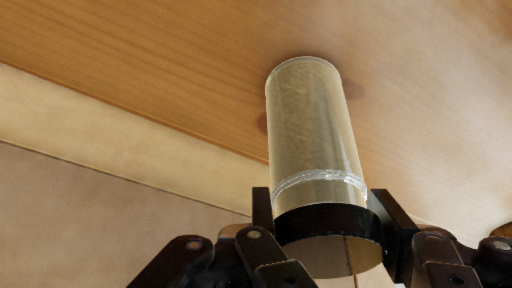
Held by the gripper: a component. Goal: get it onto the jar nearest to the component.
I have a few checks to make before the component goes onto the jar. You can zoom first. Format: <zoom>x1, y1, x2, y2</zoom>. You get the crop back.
<zoom>210, 78, 420, 288</zoom>
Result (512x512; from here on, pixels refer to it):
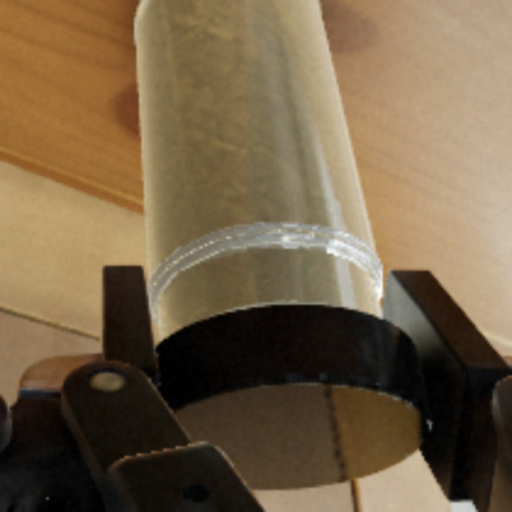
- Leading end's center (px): (277, 370)
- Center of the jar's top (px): (273, 357)
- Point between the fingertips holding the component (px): (262, 320)
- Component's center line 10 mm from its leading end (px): (284, 428)
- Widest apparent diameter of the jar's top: 227 px
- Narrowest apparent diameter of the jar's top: 101 px
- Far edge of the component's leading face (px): (284, 424)
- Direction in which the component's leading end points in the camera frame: [0.00, -0.79, 0.62]
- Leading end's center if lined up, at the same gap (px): (279, 398)
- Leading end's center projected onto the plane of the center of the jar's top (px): (271, 328)
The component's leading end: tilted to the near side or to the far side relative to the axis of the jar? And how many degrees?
0°
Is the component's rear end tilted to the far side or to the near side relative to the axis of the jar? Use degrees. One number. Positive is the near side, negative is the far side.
0
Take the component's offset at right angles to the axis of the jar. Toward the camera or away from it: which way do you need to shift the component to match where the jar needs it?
Away
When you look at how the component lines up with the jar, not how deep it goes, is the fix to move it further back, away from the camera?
Yes
